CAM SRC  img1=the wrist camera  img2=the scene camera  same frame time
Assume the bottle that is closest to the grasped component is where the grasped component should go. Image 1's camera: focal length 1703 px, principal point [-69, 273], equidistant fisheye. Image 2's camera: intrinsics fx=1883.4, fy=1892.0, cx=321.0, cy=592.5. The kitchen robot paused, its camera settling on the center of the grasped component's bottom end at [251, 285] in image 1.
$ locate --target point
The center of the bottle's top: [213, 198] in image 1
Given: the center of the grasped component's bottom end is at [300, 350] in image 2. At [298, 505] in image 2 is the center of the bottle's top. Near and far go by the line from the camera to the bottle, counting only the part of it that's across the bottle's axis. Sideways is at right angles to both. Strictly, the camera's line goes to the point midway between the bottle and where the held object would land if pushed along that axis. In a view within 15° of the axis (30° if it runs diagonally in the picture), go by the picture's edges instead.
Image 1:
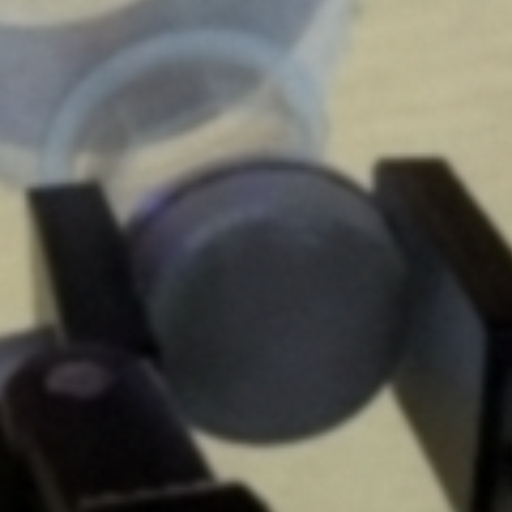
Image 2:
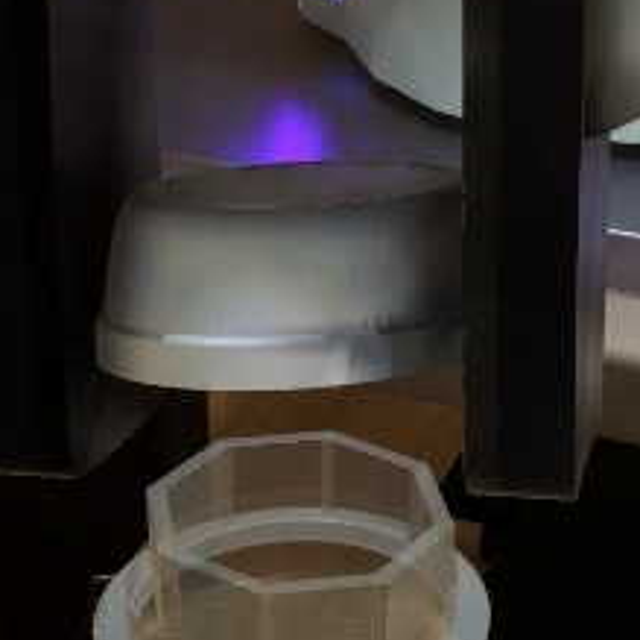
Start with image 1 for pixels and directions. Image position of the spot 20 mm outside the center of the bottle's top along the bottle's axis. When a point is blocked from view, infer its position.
[267, 324]
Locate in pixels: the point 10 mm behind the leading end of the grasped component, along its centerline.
[272, 330]
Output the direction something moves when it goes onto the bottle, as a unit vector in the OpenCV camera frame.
[-0.13, -0.62, 0.77]
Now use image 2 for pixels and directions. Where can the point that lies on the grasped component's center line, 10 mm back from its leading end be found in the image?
[297, 209]
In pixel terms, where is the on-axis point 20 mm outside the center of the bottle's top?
[298, 265]
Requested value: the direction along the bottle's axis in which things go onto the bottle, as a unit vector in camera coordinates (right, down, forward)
[-0.01, 0.81, 0.58]
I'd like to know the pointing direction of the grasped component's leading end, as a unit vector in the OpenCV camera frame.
[0.02, 0.94, 0.34]
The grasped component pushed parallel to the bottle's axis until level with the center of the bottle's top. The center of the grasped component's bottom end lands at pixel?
[300, 509]
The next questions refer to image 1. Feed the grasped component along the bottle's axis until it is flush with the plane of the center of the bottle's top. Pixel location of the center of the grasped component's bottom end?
[215, 202]
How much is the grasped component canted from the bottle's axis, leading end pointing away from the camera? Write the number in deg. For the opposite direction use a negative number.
15.7
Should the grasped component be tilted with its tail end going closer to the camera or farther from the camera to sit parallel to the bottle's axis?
Farther
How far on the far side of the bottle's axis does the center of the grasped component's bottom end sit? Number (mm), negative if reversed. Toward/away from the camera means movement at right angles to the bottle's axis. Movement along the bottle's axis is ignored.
0.6
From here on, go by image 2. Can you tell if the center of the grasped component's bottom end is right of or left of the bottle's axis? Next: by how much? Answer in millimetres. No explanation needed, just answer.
Right, 0.1 mm
